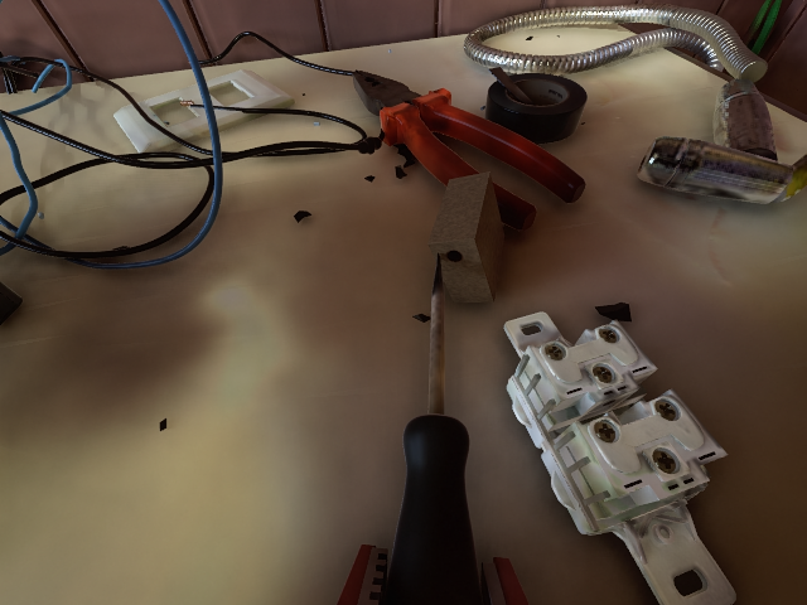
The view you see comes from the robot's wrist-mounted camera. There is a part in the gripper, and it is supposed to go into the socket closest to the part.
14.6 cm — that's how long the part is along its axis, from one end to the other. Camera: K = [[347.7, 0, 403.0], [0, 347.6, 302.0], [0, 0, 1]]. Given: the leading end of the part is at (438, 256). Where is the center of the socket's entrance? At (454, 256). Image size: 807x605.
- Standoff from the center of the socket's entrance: 1 mm
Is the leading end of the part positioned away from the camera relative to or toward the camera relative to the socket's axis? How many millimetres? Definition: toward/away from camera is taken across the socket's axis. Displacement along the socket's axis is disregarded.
Away, 1 mm
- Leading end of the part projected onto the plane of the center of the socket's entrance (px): (439, 254)
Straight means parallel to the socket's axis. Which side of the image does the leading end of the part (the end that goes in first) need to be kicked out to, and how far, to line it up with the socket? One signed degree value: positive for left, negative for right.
-12°
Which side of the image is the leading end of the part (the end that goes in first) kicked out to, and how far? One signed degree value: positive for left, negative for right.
12°
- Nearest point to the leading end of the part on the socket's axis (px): (454, 257)
